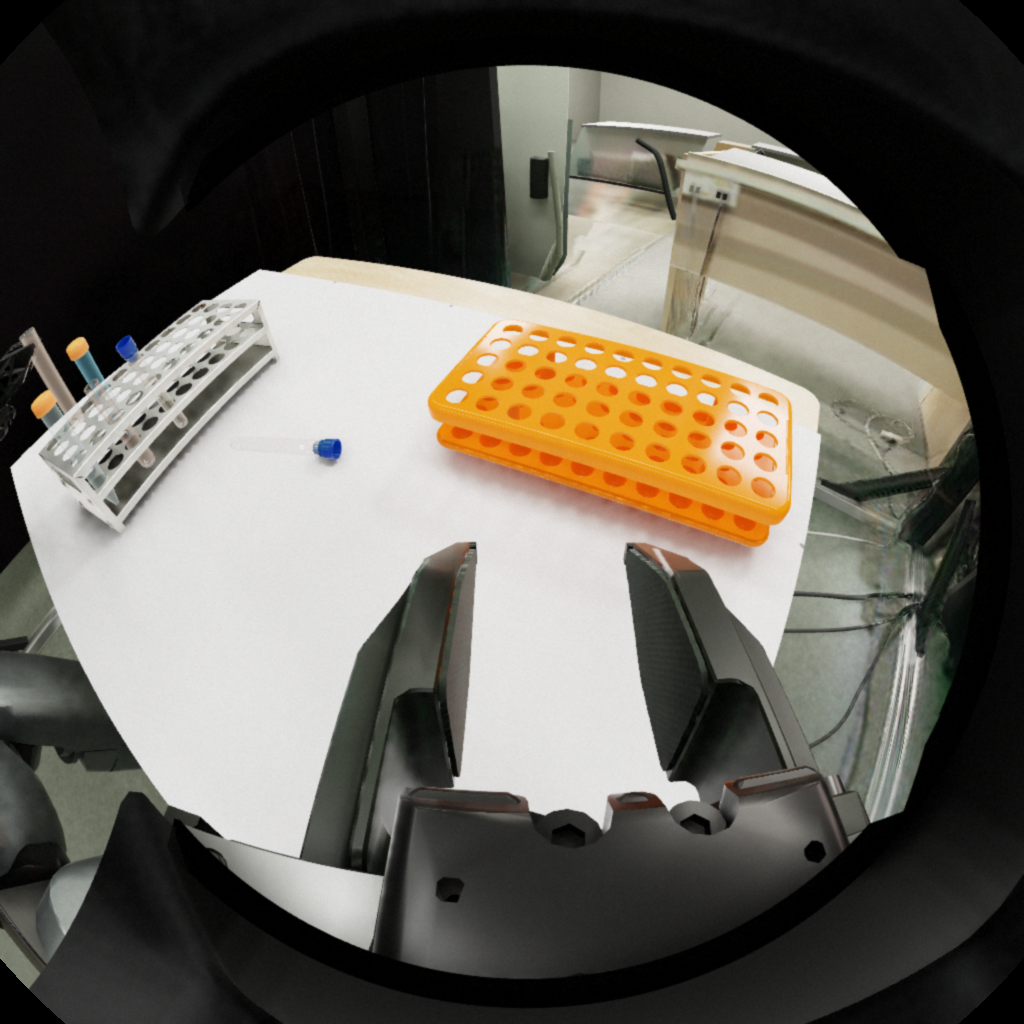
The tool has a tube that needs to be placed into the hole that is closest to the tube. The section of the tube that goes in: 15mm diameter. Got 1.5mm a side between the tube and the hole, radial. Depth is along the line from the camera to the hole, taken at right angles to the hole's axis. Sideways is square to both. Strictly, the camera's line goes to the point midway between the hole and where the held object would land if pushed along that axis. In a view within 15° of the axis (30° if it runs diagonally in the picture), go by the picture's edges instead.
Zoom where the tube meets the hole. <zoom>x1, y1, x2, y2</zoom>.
<zoom>40, 370, 140, 470</zoom>
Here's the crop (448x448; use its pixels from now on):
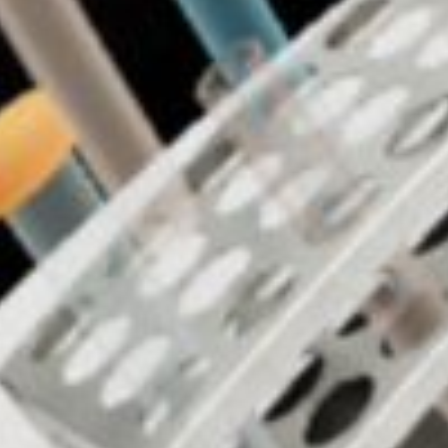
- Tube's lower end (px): (183, 246)
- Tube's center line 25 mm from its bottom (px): (121, 149)
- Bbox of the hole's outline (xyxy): [139, 229, 205, 296]
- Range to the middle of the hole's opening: 47.2 cm
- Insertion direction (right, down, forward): [0.03, 0.60, 0.80]
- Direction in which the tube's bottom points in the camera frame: [0.02, 0.63, 0.78]
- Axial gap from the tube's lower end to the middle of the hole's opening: 2 mm
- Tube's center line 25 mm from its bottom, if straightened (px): (118, 152)
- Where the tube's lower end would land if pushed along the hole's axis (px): (189, 255)
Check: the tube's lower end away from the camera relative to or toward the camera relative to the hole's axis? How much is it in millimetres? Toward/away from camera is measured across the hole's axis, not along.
Can't tell exactly from this view: probably between 10 mm toward and 2 mm away. A closer look or another angle would help.
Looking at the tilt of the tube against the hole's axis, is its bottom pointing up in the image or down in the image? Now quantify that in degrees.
Down, 2 degrees
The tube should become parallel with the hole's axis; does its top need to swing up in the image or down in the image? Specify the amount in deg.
Down, 2 degrees
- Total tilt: 2 degrees
